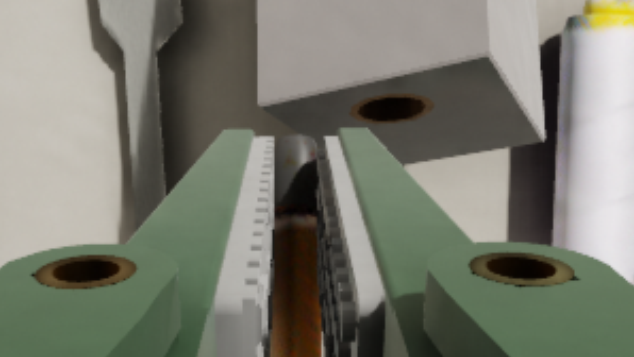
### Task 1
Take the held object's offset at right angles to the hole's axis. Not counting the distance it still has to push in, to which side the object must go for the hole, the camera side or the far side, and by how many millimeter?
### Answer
To the far side, 6 mm.
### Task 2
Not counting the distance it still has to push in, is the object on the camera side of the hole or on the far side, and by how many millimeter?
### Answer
On the camera side, 6 mm.
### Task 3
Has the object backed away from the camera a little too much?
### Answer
No
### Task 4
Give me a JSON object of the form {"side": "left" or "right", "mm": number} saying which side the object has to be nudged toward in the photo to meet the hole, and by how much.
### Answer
{"side": "right", "mm": 16}
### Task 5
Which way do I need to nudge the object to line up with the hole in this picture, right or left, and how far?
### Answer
Right, 16 mm
